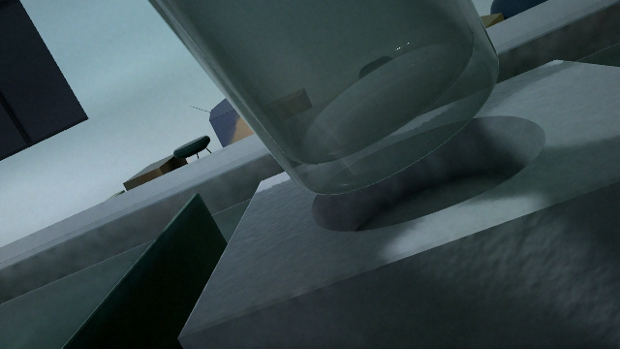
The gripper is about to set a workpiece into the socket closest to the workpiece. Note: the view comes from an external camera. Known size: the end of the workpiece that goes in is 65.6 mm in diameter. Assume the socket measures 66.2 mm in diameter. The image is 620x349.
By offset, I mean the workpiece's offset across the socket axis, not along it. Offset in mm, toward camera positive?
-6 mm

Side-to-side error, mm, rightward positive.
-2 mm

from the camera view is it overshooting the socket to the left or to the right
to the left

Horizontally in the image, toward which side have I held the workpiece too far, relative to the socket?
The left.

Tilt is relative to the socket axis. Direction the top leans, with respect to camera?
Toward the camera.

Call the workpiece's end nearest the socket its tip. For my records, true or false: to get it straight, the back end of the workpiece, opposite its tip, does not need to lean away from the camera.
False

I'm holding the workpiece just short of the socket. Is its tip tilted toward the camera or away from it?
Away from the camera.

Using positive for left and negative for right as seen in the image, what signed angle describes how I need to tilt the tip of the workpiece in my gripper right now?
10°

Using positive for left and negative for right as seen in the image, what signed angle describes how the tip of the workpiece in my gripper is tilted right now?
-10°
